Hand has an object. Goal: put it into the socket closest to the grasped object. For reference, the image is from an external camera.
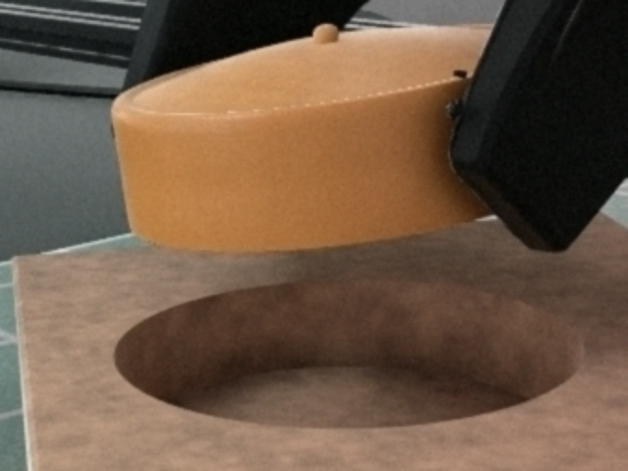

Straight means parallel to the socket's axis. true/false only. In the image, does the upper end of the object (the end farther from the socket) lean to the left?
true

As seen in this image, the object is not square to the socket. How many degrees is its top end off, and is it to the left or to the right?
6 degrees, to the left

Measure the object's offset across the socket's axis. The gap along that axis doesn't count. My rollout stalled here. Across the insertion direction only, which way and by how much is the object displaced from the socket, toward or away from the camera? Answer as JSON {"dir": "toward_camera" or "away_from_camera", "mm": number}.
{"dir": "away_from_camera", "mm": 14}

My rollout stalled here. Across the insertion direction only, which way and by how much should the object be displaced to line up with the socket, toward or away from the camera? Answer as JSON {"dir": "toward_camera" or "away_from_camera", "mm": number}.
{"dir": "toward_camera", "mm": 14}

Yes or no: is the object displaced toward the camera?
No
